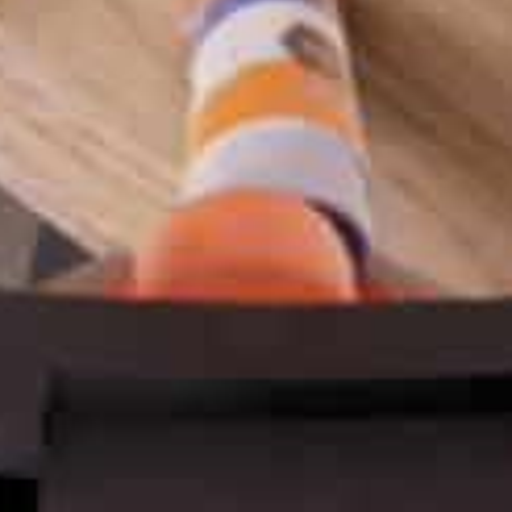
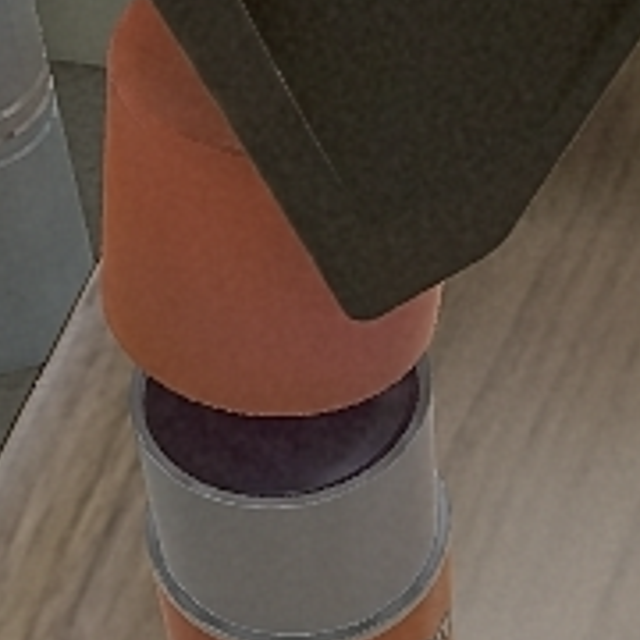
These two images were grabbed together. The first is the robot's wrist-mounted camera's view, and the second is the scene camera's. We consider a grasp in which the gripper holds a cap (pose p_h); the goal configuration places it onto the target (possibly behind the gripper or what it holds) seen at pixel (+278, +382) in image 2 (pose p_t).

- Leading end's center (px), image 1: [244, 282]
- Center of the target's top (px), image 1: [282, 271]
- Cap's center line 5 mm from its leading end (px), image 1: [244, 298]
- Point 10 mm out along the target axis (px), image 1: [285, 313]
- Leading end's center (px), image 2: [268, 292]
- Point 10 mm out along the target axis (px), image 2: [267, 300]
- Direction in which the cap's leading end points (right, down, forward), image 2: [-0.01, 0.71, 0.71]
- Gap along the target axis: 5 mm
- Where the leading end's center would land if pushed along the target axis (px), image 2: [273, 333]
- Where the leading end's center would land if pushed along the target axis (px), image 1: [243, 262]
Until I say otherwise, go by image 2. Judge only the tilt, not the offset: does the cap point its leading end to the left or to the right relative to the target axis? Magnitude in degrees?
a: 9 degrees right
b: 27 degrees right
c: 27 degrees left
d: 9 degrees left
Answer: d
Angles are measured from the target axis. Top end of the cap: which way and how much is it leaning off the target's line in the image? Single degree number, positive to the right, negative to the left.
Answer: 9°
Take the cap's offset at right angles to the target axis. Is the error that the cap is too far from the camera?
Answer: Yes
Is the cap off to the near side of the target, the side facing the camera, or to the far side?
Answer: far
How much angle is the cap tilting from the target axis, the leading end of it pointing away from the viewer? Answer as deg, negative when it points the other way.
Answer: -3
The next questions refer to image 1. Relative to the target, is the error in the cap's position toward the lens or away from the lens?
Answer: Toward the lens
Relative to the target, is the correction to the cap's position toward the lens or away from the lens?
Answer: Away from the lens
